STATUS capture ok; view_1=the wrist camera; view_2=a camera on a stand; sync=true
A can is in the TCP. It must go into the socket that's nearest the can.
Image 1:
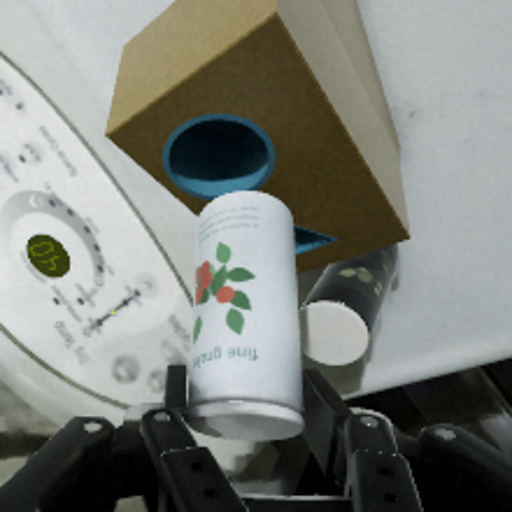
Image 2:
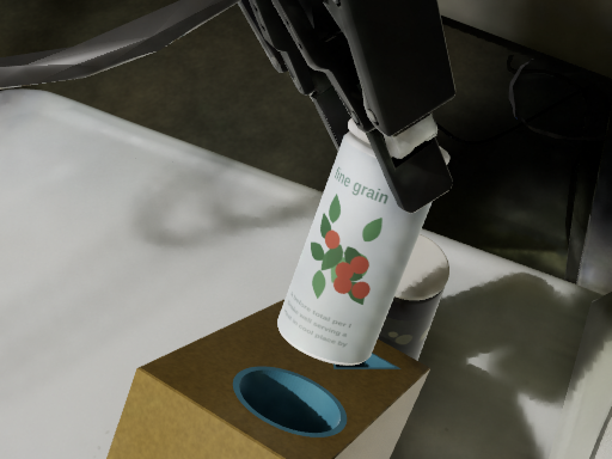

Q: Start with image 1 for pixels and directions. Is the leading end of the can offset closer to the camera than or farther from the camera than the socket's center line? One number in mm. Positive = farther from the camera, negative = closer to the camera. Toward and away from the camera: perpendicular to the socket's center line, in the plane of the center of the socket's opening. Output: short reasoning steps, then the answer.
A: Image 1: leading end at (244, 222), socket at (218, 161)
Image 2: leading end at (322, 340), socket at (290, 400)
Let g be the gap along the axis, d the offset away from image 1's camera, and s the offset to the right in image 1
s ≈ 12.7 mm
In image 1 it looks 24.2 mm out along the axis: 0.7 g + 0.71 d - 0.03 s = 24.2
In image 2 it looks 3.2 mm across the axis (right is positive): 0.8 d - 0.6 s = 3.2
Solving: g = 21.4 mm, d = 13.5 mm
Answer: 13.5
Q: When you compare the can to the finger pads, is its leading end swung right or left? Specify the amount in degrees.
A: 3 degrees right
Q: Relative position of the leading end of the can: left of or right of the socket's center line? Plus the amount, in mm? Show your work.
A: Leading end at (244, 222), socket at (218, 161)
Gap along the axis ≈ 21.3 mm
Pushed straight in, it lands at (245, 184)
Its miss has a component of 28.8 px right
Scale that way ≈ 2.26 px/mm
Offset = 28.8 / 2.26 = 12.7 mm
Answer: 12.7 mm right
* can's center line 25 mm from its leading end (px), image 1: (243, 270)
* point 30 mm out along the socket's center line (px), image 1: (214, 217)
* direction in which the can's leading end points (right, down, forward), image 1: [0.08, -0.91, 0.41]
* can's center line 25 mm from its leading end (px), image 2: (343, 288)
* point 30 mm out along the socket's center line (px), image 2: (316, 336)
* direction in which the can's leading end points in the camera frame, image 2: [-0.34, 0.89, 0.30]
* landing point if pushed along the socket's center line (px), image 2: (305, 383)
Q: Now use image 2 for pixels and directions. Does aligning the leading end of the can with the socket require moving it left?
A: yes
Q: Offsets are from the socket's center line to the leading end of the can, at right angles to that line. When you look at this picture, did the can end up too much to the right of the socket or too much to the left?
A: right
